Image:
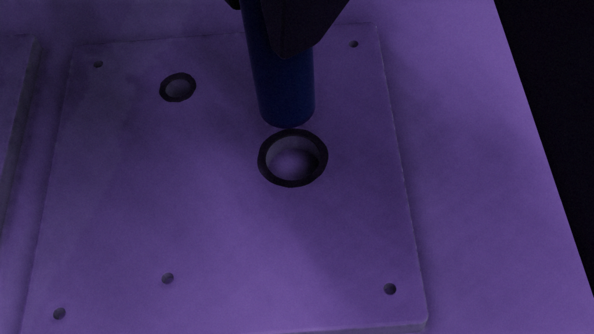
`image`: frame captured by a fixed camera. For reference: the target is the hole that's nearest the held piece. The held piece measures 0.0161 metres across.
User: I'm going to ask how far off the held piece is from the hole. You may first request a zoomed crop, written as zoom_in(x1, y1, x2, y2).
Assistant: zoom_in(210, 10, 390, 190)
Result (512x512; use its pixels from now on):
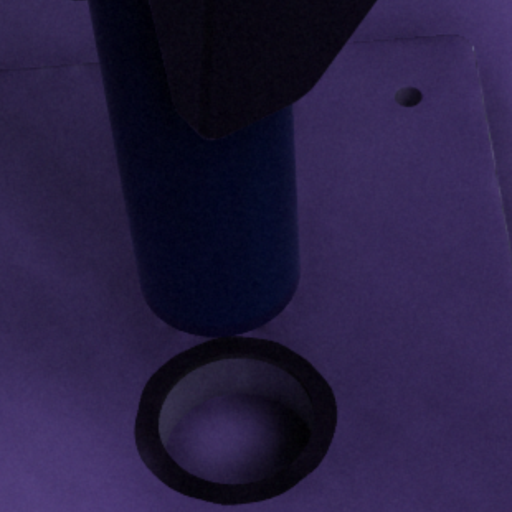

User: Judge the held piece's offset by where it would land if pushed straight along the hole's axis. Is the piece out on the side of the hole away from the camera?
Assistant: Yes

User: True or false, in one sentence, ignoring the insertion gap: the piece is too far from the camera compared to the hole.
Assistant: True, it is too far from the camera.

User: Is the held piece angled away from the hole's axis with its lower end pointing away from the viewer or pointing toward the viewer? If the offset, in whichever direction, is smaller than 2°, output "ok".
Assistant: ok

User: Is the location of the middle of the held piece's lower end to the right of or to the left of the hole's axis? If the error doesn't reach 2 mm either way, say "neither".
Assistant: neither

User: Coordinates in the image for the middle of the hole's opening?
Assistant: (236, 417)

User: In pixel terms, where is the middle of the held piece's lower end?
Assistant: (219, 273)

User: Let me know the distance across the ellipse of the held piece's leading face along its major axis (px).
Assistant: 161

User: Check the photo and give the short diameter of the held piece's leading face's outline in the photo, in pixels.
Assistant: 128

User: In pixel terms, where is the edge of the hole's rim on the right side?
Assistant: (314, 409)

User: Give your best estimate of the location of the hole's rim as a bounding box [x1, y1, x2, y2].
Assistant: [157, 353, 313, 484]

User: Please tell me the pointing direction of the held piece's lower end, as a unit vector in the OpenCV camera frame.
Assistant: [0.06, 0.52, 0.85]

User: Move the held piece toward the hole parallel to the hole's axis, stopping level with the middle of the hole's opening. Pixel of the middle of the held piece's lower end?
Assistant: (232, 398)
